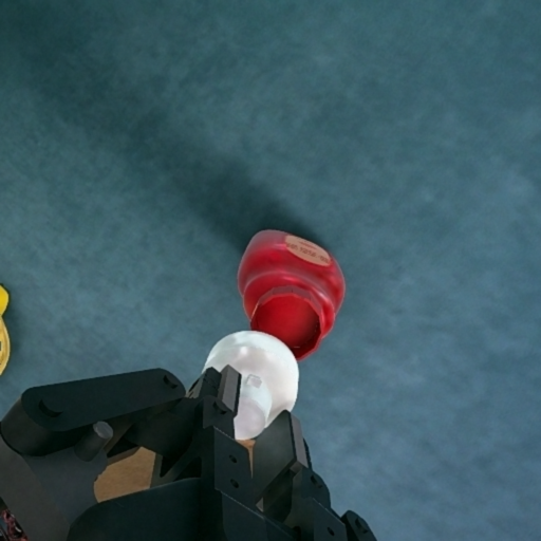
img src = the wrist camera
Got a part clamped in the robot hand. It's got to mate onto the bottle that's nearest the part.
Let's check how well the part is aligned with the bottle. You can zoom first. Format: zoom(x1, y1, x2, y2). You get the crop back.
zoom(160, 270, 370, 480)
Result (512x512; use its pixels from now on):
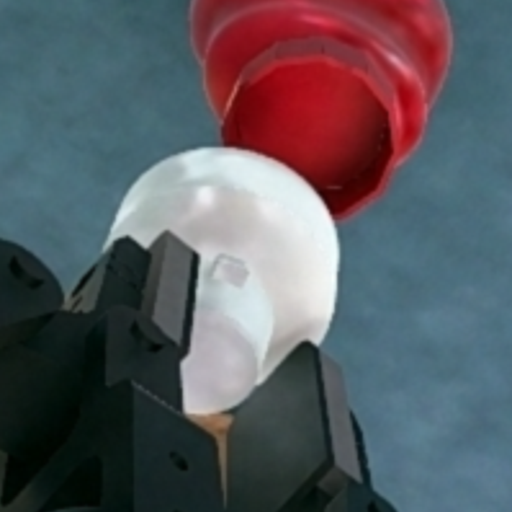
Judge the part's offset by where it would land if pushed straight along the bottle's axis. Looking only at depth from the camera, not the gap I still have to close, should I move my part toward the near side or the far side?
Toward the near side.
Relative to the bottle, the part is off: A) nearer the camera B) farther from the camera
B
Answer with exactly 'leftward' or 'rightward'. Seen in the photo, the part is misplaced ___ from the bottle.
leftward
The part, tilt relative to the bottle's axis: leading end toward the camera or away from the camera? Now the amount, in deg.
toward, 8°
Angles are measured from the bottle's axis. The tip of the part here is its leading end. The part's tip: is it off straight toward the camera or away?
Toward, by 8°.
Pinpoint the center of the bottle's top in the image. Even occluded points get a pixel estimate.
(310, 141)
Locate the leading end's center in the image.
(226, 246)
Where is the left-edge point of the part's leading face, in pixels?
(115, 228)
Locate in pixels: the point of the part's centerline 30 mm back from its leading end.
(201, 348)
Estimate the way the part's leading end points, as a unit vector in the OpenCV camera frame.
[0.10, -0.36, 0.93]
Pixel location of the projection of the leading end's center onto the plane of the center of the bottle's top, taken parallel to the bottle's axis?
(235, 200)
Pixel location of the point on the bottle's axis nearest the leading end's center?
(308, 182)
